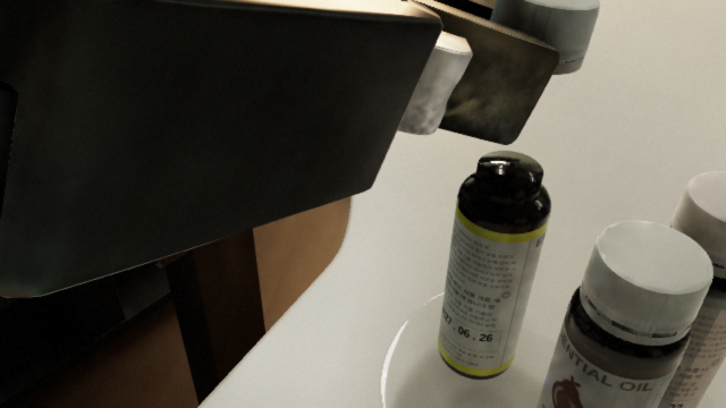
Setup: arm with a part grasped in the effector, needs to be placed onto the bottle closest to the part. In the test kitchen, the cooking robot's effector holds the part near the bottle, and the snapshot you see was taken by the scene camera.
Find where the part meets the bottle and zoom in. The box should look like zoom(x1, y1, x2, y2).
zoom(340, 0, 660, 320)
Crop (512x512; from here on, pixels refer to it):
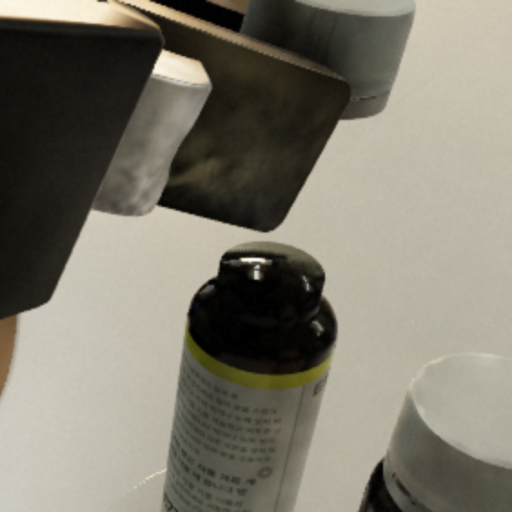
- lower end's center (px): (307, 87)
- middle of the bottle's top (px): (272, 269)
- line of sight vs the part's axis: 71 deg
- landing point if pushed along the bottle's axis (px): (273, 260)
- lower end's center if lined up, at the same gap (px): (305, 95)
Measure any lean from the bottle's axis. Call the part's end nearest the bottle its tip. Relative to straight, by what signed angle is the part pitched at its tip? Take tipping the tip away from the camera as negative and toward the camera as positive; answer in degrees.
+4°
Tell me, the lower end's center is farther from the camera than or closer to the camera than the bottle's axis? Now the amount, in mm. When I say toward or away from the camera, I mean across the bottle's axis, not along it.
farther, 2.5 mm
